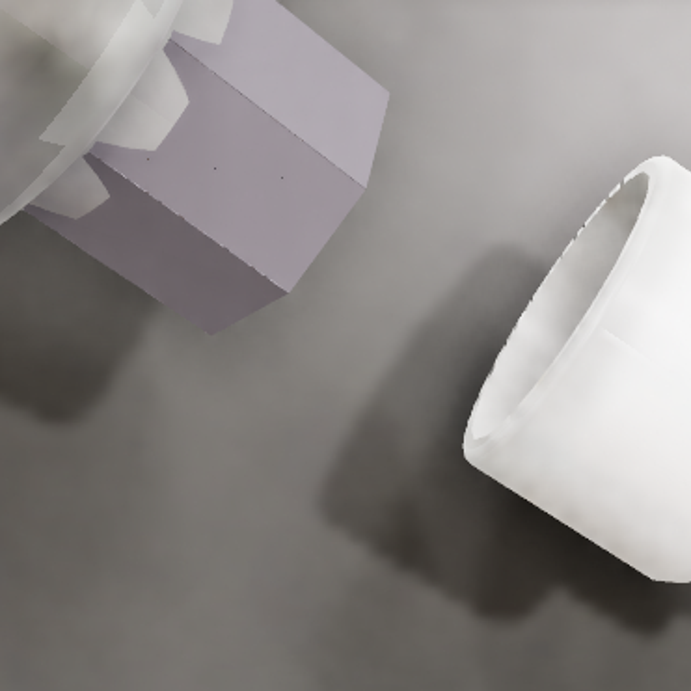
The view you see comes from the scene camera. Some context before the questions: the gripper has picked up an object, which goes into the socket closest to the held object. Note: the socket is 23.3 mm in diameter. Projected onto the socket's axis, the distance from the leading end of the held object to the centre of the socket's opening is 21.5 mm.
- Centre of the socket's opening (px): [559, 306]
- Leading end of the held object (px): [282, 198]
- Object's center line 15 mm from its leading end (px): [106, 70]
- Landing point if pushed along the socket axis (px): [538, 366]
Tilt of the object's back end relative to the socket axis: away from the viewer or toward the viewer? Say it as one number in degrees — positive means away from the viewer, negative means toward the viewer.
-21
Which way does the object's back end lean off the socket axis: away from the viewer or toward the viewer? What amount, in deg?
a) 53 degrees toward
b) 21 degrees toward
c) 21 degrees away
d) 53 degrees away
b
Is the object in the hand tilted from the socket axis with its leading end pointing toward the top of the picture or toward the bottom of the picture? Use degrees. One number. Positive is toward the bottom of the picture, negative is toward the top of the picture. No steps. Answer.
+3
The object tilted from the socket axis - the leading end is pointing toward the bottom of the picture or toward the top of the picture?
Down
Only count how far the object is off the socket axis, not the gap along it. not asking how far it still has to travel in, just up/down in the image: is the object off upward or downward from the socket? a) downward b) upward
a
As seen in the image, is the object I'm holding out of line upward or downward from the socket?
downward
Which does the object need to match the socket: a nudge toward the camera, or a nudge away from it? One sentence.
It needs a nudge away from the camera.
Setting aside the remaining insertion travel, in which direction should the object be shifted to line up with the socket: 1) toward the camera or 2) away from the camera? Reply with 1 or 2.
2
